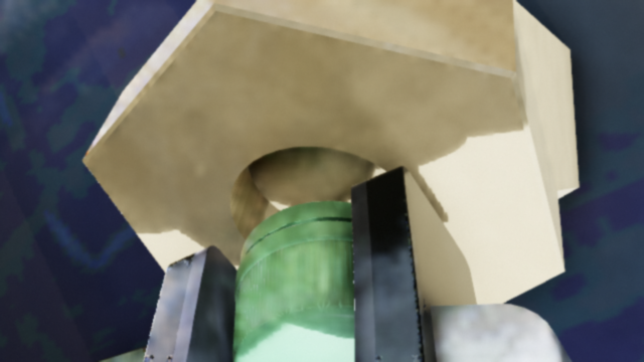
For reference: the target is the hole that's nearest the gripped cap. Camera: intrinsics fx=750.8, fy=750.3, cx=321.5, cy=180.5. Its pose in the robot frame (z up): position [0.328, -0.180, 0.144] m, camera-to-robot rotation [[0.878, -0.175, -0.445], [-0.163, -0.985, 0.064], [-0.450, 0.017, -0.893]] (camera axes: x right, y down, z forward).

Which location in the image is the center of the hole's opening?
(322, 218)
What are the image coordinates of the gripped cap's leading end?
(326, 260)
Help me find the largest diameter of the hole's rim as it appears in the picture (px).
189
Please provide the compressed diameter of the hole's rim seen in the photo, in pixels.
129
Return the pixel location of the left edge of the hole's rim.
(230, 198)
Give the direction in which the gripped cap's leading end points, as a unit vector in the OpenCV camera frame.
[-0.02, -0.68, 0.73]
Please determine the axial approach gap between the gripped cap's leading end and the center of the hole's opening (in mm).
8
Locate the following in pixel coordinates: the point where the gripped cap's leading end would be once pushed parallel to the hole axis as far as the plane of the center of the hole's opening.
(334, 221)
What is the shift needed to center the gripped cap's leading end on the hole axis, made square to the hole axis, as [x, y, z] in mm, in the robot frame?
[-1.6, 0.7, 0.8]
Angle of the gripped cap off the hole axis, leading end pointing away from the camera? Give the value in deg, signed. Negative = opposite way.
+2
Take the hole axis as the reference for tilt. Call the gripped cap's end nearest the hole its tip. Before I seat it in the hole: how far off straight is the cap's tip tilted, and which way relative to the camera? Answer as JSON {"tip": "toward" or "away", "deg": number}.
{"tip": "away", "deg": 2}
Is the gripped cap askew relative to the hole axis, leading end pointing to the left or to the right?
Left
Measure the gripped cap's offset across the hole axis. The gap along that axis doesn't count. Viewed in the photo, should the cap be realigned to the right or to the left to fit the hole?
Left
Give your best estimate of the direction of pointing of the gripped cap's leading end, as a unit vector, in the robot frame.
[-0.23, 0.72, -0.66]
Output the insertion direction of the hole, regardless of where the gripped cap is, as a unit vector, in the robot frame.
[-0.06, 0.69, -0.72]
